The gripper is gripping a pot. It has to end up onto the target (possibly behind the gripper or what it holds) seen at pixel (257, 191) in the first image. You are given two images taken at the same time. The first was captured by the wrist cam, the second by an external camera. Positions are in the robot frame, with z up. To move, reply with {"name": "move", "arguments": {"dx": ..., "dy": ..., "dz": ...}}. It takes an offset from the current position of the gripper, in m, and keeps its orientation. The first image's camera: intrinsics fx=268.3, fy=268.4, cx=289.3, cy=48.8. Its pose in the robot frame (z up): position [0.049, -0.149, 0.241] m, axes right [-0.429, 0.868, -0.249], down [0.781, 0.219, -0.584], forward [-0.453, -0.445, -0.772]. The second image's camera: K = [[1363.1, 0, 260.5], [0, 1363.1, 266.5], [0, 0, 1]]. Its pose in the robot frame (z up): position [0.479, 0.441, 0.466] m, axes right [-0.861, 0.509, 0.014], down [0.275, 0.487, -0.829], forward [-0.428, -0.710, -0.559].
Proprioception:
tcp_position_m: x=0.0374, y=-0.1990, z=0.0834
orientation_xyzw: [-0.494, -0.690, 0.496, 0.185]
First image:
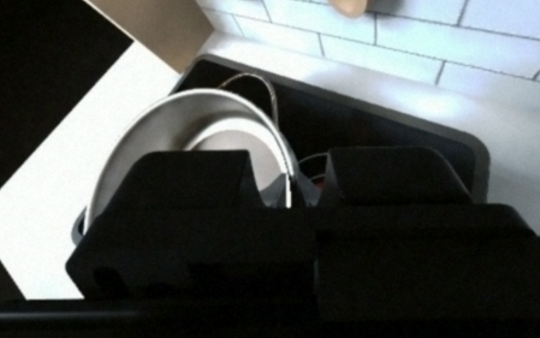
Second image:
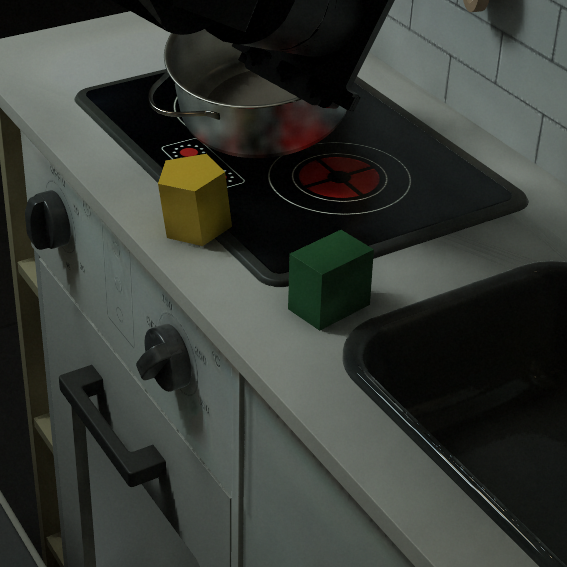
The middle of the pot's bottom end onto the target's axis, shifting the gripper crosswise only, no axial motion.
{"name": "move", "arguments": {"dx": -0.0092, "dy": 0.0129, "dz": 0.0000}}
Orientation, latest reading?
[-0.494, -0.690, 0.496, 0.185]
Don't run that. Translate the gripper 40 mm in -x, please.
{"name": "move", "arguments": {"dx": -0.0400, "dy": 0.0000, "dz": 0.0000}}
